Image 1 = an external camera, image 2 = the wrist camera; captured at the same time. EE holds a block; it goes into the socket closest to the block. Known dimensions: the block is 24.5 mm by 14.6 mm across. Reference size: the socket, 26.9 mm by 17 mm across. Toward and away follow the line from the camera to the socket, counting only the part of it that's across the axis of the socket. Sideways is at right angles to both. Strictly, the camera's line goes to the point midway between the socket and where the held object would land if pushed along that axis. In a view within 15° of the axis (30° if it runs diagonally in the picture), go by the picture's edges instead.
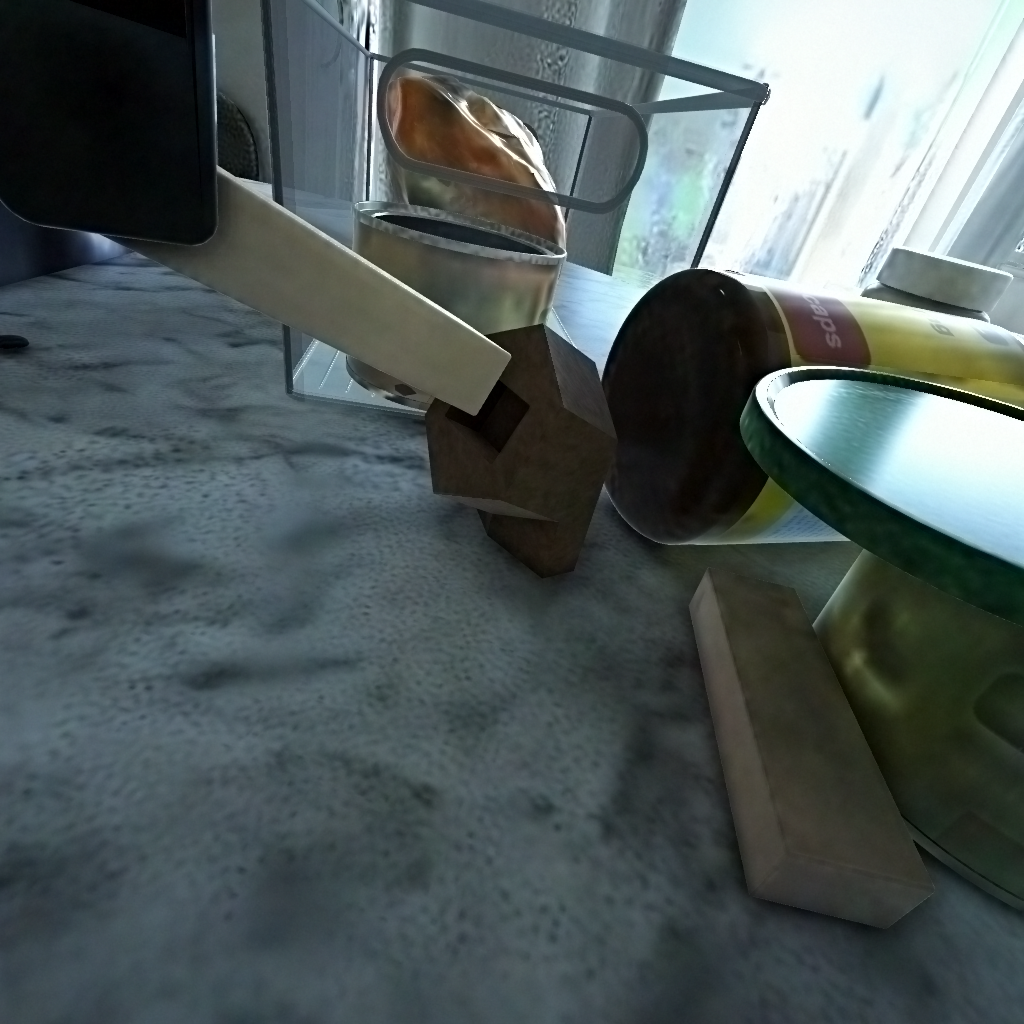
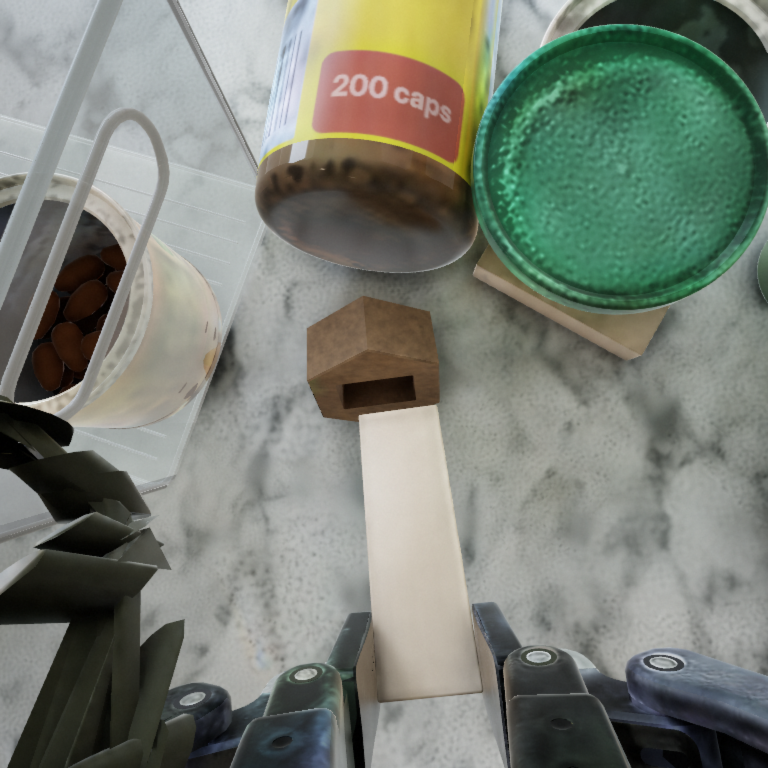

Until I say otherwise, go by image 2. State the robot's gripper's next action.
Move the block 6.5 mm left and 8.8 mm to the far side. Then guide it straight in.
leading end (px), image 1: [467, 365]
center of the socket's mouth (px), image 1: [484, 411]
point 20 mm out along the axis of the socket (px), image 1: [422, 379]
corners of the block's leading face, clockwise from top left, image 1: [459, 318], [513, 356], [476, 417], [428, 373]
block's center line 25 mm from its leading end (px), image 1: [371, 311]
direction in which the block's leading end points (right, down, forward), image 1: [0.68, 0.23, 0.70]
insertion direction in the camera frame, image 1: [0.67, 0.24, 0.70]
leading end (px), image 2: [399, 419]
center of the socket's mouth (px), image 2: [377, 393]
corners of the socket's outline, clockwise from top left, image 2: [335, 385], [413, 375], [416, 400], [343, 409]
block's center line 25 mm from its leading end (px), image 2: [408, 494]
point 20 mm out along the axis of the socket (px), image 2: [382, 444]
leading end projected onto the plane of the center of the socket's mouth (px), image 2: [394, 377]
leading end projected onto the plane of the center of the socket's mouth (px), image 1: [516, 394]
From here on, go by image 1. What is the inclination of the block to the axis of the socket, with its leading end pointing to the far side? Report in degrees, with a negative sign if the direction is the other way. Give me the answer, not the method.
0
